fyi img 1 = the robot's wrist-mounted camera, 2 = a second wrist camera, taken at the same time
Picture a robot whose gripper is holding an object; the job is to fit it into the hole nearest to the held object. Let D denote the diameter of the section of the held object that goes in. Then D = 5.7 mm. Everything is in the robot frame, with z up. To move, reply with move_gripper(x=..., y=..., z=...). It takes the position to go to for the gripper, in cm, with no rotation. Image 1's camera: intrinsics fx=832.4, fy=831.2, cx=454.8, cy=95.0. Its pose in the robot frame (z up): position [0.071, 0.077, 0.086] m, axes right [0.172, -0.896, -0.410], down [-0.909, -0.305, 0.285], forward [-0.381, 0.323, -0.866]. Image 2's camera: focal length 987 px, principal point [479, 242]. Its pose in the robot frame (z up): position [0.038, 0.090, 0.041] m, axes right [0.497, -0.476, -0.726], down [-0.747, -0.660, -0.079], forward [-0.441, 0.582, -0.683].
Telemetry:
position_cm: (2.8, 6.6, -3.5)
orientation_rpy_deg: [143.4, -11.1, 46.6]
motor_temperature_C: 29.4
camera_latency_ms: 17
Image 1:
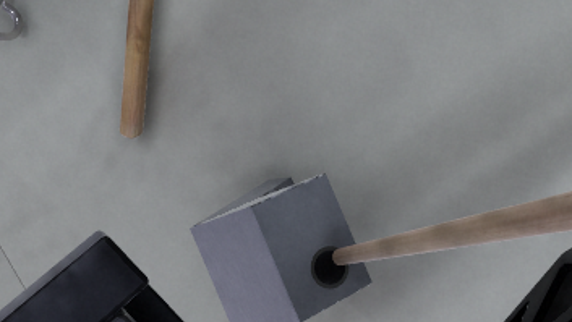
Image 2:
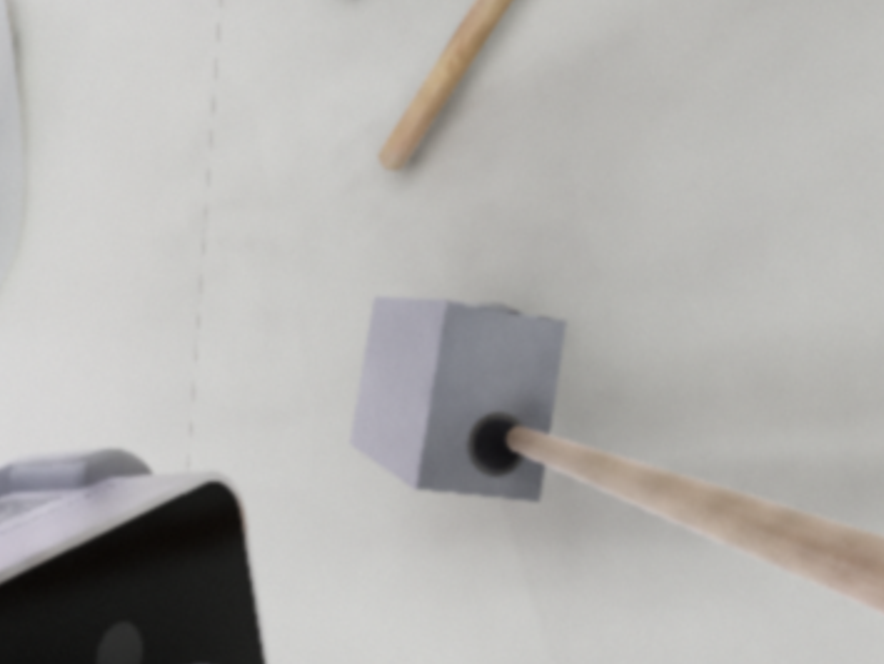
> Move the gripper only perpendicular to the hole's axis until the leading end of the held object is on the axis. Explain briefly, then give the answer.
Now at (2.8, 6.6, -3.5)
Move by (-0.2, 0.0, 0.2)
x: 2.8 - 0.2 = 2.6
y: 6.6 + 0.0 = 6.6
z: -3.5 + 0.2 = -3.3
Answer: move_gripper(x=2.6, y=6.6, z=-3.3)
